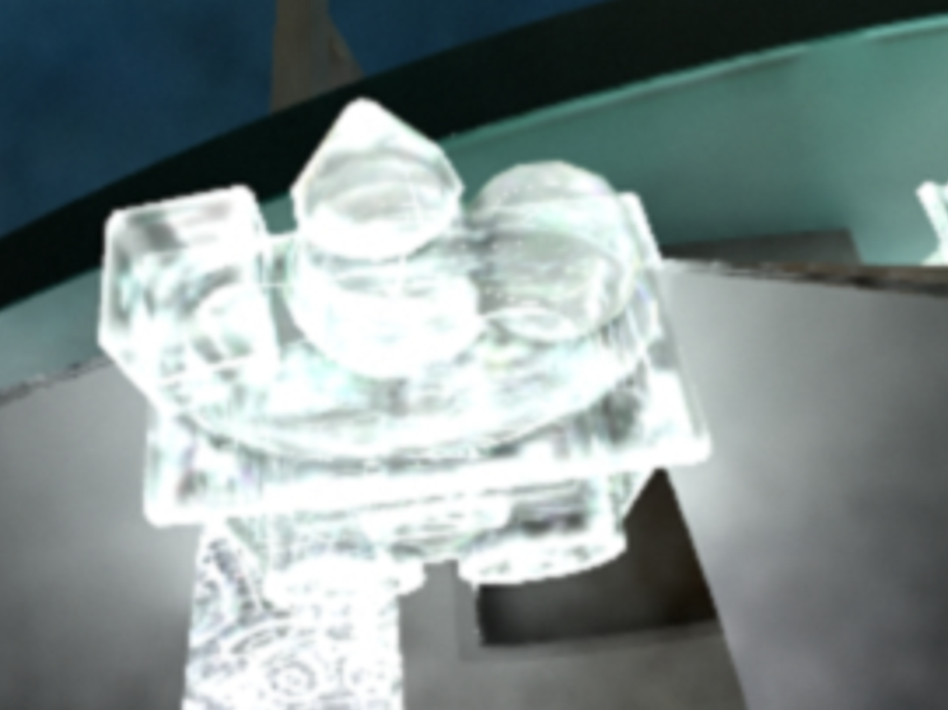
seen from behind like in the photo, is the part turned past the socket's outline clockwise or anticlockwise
anticlockwise
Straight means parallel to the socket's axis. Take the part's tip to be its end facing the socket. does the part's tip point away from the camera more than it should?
yes
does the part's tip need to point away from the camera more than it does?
no
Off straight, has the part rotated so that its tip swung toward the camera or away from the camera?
Away from the camera
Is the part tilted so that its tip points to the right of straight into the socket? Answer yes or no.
no
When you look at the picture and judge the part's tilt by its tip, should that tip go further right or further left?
The tip should go further right.
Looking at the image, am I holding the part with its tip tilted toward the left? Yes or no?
Yes
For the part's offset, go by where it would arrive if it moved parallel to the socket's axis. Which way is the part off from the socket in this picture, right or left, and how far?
Left, 30.0 mm
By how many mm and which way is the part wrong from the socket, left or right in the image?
30.0 mm left
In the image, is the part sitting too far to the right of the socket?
No
